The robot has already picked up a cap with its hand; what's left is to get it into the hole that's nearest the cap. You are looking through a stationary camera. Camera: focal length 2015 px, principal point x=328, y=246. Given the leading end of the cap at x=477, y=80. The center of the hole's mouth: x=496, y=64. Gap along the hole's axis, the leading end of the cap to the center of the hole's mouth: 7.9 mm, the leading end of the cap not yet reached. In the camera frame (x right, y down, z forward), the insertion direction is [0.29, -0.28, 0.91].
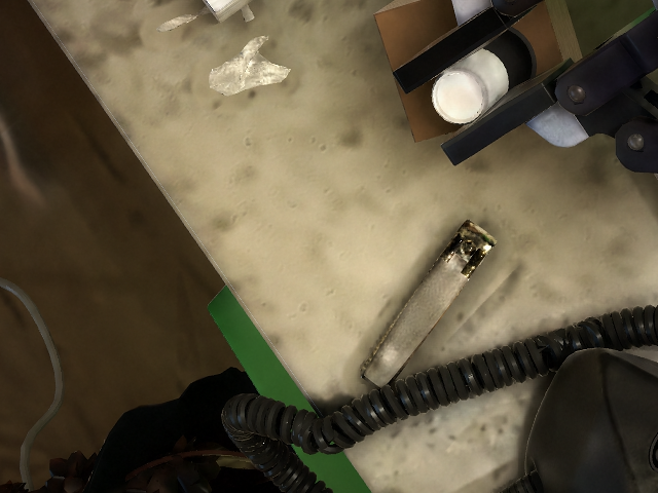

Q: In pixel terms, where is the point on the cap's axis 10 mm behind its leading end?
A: x=467, y=88
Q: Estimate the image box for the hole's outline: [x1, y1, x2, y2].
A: [461, 27, 531, 99]
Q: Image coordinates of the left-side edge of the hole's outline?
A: x=460, y=61
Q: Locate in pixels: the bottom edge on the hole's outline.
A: x=495, y=100
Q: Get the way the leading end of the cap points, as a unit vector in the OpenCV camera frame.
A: [0.32, -0.30, 0.90]
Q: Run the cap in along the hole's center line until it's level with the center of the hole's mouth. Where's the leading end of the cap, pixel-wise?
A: x=483, y=74
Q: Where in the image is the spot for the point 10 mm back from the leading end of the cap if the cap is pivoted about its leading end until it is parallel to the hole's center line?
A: x=468, y=88
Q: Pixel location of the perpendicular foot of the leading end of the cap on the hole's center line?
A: x=490, y=69
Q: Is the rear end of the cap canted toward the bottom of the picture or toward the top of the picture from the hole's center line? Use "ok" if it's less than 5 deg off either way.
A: ok
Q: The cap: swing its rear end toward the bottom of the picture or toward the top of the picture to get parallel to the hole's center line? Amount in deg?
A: 1 deg up
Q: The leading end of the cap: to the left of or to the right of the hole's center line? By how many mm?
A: 3.6 mm left
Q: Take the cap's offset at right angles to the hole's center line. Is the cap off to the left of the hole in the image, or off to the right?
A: It's off to the left.
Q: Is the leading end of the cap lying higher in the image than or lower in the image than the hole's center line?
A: lower
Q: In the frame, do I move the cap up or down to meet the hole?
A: up
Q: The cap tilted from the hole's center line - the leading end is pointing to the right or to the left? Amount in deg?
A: 2 deg right
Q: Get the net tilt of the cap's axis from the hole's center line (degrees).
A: 2
